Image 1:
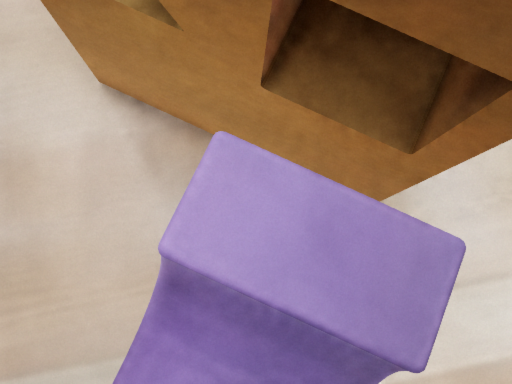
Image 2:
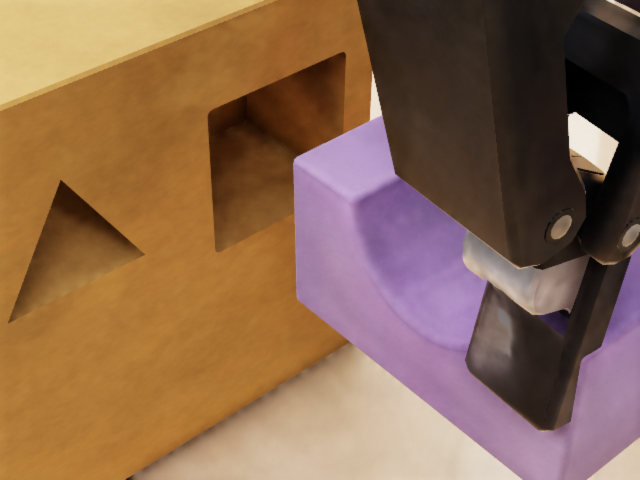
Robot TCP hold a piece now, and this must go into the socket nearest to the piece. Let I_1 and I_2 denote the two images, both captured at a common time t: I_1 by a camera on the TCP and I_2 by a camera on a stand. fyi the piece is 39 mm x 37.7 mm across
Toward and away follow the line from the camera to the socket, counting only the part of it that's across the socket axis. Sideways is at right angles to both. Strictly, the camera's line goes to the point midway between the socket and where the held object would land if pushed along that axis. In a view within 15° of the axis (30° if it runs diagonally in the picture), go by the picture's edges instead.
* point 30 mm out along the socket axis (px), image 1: [296, 226]
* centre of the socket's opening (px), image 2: [279, 153]
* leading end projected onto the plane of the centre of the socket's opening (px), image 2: [285, 142]

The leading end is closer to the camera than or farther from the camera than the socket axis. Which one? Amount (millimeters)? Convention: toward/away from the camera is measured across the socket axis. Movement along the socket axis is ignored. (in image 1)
closer, 2.3 mm

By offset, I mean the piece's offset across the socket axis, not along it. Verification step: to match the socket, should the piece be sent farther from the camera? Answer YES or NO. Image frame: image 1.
YES
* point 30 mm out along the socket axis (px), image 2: [366, 217]
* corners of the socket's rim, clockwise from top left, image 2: [207, 111], [346, 50], [341, 188], [215, 254]
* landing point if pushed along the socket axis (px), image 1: [369, 84]
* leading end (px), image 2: [358, 196]
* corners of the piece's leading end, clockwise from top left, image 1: [216, 124], [473, 240], [376, 258], [220, 186]
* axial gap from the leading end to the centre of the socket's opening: 25.7 mm
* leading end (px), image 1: [315, 207]

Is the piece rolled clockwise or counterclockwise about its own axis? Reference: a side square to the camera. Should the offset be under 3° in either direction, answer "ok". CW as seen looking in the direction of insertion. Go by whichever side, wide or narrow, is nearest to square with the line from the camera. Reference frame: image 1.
clockwise

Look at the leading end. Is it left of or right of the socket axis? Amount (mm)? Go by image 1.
right, 1.7 mm

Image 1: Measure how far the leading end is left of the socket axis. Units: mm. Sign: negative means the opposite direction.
-1.7

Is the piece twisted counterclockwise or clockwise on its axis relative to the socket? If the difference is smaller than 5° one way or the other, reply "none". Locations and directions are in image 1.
none
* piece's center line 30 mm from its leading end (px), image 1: [245, 371]

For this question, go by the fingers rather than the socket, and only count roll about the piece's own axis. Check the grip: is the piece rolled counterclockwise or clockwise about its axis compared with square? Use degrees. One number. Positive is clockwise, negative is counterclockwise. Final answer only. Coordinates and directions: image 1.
-11
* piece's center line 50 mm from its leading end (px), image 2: [531, 314]
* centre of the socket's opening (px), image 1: [358, 86]

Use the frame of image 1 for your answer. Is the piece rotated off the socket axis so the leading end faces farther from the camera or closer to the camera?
farther

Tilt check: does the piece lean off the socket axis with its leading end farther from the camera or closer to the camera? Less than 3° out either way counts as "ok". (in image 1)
ok

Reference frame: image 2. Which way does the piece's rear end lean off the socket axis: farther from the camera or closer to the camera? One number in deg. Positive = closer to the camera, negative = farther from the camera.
1

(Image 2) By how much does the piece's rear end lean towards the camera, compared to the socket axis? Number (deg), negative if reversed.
1
